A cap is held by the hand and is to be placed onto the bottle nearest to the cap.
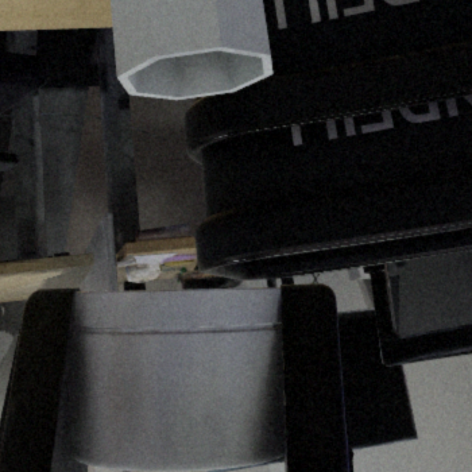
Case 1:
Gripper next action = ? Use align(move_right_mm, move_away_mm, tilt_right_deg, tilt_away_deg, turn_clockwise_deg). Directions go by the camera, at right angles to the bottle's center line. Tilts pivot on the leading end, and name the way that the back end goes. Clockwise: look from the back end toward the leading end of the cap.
align(5.4, 2.6, 6, -4, 0)
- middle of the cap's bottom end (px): (182, 288)
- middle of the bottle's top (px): (197, 75)
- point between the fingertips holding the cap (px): (185, 312)
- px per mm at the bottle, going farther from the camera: 2.0
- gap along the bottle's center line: 31.4 mm
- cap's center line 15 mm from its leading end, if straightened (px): (194, 404)
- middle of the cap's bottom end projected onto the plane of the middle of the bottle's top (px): (160, 74)
